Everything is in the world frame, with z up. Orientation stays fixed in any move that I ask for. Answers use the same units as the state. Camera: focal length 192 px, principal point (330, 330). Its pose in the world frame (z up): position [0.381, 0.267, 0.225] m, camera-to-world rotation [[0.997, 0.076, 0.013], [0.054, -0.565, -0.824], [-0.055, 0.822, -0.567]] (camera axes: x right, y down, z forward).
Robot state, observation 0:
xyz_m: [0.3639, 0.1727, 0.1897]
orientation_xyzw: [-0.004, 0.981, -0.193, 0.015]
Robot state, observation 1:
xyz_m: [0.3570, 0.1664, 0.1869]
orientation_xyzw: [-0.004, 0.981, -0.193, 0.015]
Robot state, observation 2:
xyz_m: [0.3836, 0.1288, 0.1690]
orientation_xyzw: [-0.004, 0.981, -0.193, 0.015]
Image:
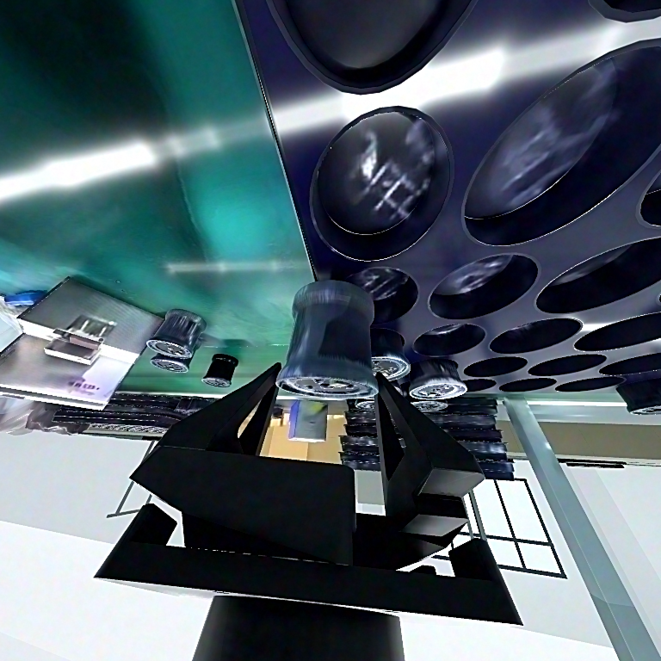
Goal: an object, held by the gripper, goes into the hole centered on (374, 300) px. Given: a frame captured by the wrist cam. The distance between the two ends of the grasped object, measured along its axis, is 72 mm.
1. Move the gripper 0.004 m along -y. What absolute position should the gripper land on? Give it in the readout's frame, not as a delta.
[0.3836, 0.1248, 0.1690]
